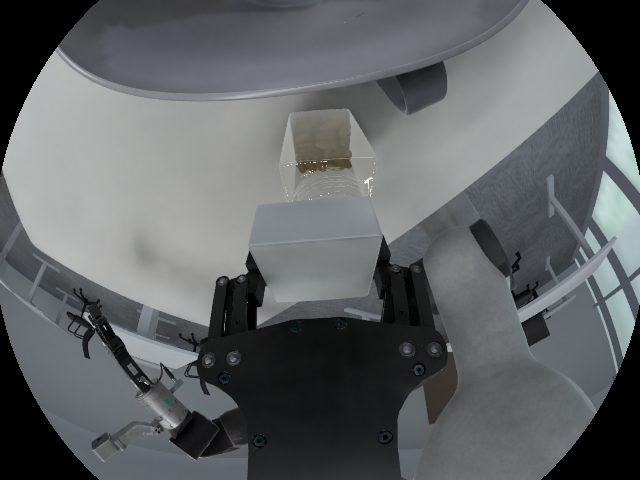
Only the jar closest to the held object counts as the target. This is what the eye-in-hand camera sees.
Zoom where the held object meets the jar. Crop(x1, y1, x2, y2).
crop(240, 130, 430, 320)
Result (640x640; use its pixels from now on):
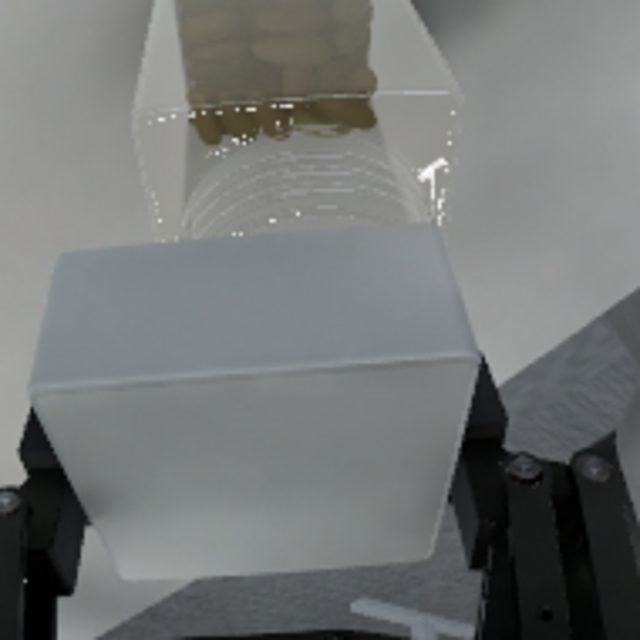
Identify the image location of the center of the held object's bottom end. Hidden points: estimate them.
x=259, y=363
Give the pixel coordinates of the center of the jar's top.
x=317, y=317
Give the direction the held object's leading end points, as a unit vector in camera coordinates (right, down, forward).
[-0.05, -0.76, 0.65]
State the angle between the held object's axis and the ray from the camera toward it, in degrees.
49°
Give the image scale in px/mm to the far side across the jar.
4.2
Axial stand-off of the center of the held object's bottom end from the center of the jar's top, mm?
3 mm
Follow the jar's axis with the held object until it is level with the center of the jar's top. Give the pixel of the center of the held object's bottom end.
x=258, y=349
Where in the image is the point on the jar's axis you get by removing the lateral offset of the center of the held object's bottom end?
x=319, y=331
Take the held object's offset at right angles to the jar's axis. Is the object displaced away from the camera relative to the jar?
Yes
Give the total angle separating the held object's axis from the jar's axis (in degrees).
0°
